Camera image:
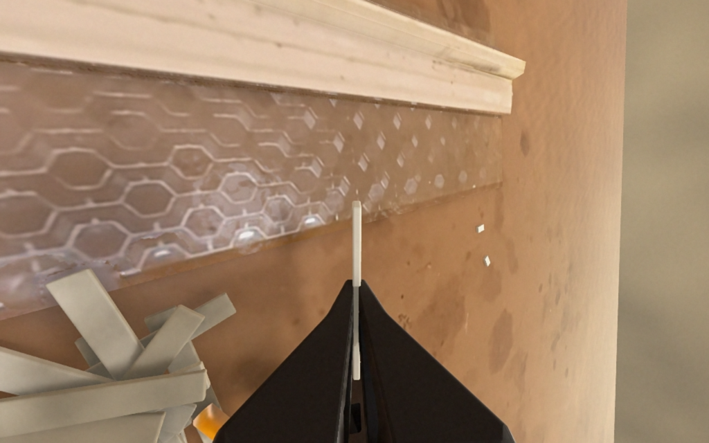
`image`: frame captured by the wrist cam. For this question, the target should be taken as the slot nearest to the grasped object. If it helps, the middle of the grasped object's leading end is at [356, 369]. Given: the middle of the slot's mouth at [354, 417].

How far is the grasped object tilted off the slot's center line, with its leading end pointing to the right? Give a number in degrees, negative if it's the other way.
-12.5
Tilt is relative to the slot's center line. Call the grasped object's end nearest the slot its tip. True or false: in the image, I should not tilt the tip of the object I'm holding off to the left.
True
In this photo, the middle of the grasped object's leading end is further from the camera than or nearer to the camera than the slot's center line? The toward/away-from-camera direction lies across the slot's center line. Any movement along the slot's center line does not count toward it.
Further
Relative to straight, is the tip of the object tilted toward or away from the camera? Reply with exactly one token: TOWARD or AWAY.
AWAY
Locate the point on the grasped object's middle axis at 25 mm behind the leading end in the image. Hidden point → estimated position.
[356, 329]
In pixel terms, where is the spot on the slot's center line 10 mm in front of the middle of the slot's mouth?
[349, 401]
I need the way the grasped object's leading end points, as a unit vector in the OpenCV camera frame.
[0.00, 0.95, 0.31]
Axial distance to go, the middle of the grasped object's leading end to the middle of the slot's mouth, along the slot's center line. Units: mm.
18 mm
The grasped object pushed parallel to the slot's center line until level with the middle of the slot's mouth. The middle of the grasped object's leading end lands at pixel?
[364, 397]
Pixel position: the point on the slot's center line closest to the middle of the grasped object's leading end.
[345, 388]
